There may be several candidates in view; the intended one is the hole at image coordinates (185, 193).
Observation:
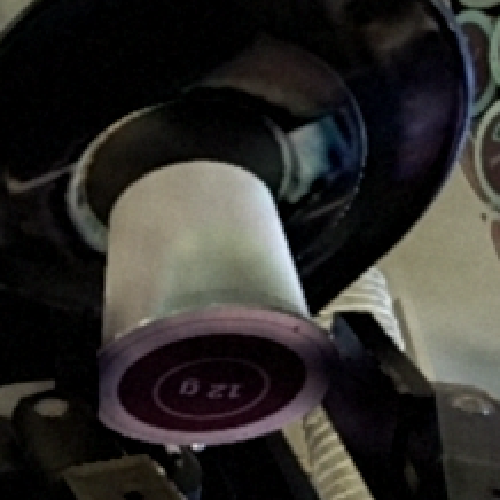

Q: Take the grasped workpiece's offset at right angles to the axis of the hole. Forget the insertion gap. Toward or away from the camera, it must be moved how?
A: Away from the camera
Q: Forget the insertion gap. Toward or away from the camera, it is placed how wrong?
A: Too much toward the camera
